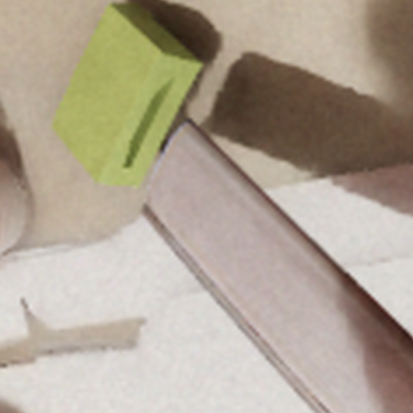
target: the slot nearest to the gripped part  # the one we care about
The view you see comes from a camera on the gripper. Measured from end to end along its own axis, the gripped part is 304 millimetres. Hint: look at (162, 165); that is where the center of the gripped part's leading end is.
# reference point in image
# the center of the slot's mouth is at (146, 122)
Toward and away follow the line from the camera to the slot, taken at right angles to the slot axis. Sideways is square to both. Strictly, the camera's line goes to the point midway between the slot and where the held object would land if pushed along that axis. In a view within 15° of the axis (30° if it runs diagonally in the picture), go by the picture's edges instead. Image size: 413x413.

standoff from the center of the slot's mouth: 29.1 mm
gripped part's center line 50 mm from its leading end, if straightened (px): (261, 270)
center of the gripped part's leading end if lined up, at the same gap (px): (193, 171)
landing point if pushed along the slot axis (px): (116, 115)

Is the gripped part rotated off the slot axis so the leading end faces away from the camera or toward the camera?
away

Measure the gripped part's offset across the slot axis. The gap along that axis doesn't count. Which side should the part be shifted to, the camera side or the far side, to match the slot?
The far side, 11.2 mm.

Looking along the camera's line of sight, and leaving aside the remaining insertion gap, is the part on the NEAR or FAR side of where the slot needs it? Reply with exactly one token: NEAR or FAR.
NEAR
